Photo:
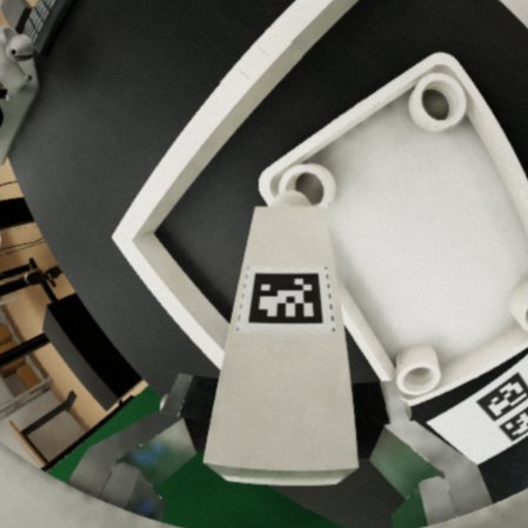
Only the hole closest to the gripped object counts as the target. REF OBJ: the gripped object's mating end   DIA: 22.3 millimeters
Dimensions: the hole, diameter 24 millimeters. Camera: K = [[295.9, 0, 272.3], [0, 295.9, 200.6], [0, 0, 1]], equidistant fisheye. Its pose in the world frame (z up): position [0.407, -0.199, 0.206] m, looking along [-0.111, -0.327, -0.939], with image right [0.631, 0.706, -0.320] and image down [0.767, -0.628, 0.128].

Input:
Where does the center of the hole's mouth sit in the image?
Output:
[304, 192]
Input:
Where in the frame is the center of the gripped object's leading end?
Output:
[290, 206]
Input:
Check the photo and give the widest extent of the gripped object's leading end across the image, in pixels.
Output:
38
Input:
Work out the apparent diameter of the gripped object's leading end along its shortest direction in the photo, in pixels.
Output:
33
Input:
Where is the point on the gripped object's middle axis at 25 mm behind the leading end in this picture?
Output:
[290, 233]
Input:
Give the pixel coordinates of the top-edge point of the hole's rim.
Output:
[304, 171]
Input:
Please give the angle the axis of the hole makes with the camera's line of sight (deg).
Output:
14
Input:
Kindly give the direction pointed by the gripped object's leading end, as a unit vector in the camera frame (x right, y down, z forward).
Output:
[0.06, -0.48, 0.87]
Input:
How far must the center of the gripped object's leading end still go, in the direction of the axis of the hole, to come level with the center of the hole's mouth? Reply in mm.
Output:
Hard to tell from nearly end-on: roughly 22 to 41 mm. A side view would help.
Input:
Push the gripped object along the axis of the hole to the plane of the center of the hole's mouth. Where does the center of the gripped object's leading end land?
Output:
[301, 200]
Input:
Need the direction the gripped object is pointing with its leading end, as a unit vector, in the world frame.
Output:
[-0.43, 0.06, -0.90]
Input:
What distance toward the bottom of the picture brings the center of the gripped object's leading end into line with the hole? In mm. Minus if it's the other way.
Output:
-5
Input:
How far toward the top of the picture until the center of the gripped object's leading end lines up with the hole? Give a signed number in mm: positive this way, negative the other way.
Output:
5
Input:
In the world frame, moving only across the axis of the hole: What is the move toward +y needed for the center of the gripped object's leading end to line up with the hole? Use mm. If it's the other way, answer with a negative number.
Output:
5
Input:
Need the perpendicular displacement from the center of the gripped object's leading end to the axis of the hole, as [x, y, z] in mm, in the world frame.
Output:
[-2.7, 4.7, 0.0]
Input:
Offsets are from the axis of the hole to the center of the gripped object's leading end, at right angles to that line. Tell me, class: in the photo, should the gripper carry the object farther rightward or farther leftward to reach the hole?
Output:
It should carry it farther rightward.
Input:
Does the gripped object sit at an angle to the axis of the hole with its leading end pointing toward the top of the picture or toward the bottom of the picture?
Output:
Up
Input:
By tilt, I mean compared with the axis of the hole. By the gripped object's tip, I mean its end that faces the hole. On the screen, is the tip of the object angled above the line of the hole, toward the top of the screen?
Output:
Yes
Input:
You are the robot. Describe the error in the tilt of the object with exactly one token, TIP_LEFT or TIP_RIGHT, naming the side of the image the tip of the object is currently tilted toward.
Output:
TIP_LEFT
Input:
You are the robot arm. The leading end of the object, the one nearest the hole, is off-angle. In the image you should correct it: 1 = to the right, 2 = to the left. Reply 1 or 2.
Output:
1
